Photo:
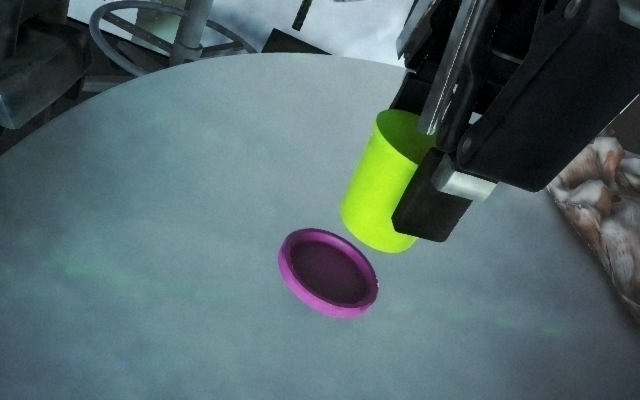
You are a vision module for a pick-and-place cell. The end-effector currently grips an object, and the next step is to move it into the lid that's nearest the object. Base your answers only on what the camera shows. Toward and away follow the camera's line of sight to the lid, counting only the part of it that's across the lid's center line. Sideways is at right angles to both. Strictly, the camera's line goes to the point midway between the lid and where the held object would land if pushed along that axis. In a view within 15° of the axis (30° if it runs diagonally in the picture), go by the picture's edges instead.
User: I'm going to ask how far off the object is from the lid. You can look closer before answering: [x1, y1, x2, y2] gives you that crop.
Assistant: [240, 110, 480, 350]
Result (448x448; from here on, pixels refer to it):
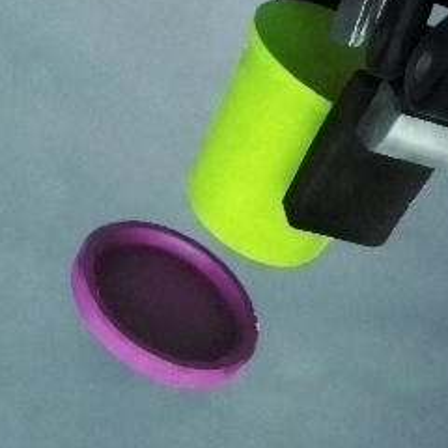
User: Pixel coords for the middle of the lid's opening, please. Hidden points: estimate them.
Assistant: (170, 290)
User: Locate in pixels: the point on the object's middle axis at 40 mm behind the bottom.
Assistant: (331, 78)
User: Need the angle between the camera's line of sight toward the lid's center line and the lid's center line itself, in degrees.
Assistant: 52°
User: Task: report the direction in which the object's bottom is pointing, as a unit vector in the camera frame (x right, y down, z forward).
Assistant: [-0.38, 0.76, 0.53]
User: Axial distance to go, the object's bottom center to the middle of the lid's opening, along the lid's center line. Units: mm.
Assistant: 26.3 mm
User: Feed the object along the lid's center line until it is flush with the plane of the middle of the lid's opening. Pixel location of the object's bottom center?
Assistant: (206, 287)
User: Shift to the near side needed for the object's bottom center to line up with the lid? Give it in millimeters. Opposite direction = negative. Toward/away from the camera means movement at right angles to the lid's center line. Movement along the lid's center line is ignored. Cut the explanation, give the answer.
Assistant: 8.8
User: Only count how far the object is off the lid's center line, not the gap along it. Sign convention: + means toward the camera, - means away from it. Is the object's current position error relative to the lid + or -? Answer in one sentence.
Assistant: The error is -.
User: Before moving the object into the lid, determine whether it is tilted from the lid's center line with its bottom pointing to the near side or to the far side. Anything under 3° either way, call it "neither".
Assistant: neither
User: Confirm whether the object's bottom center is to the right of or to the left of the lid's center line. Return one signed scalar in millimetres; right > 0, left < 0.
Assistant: 7.2
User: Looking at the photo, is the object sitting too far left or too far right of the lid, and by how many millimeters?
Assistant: Too far right, 7.2 mm
